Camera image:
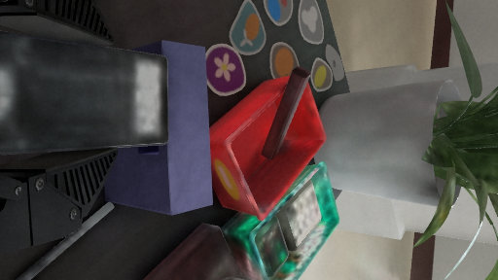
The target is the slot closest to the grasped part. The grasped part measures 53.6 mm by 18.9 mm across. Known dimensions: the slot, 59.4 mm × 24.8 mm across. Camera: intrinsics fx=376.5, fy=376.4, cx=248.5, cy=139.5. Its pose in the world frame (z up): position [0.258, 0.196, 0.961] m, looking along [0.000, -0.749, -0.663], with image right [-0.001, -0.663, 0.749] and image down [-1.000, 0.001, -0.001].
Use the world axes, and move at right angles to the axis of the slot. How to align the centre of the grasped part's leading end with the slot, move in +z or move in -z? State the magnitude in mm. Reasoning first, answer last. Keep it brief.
Move down in the image ≈ 6.5 mm, along [-1.00, -0.06, -0.06]
Move away from the camera ≈ 24.8 mm, along [0.06, 0.00, -1.00]
z: 6.5 × -0.06 + 24.8 × -1.0 = -25.2 mm
Final answer: -z, 25.2 mm
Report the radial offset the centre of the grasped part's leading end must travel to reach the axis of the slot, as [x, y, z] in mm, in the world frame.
[-4.9, -0.3, -25.1]
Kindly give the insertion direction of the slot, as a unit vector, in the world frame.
[0.06, -1.00, 0.00]
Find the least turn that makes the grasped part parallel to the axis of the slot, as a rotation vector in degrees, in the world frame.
[0, 0, 1]
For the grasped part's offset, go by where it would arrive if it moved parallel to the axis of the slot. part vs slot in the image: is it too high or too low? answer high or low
high
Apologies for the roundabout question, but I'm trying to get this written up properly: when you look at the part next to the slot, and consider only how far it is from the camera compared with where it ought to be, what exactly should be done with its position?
Move it farther from the camera
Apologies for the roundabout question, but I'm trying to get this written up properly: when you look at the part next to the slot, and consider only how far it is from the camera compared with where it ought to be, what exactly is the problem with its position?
It's too close to the camera
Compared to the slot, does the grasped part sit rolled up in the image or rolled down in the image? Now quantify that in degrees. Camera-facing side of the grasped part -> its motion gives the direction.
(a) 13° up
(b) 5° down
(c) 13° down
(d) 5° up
b
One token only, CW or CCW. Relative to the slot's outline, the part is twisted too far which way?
CW
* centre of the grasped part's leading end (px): (161, 100)
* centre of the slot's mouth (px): (145, 110)
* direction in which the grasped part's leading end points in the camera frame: [0.66, -0.04, 0.75]
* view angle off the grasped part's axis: 54°
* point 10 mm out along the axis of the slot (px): (132, 110)
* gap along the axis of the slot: 5.2 mm
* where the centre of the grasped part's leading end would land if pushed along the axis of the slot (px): (168, 100)
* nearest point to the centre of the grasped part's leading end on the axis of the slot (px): (139, 110)
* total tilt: 1°
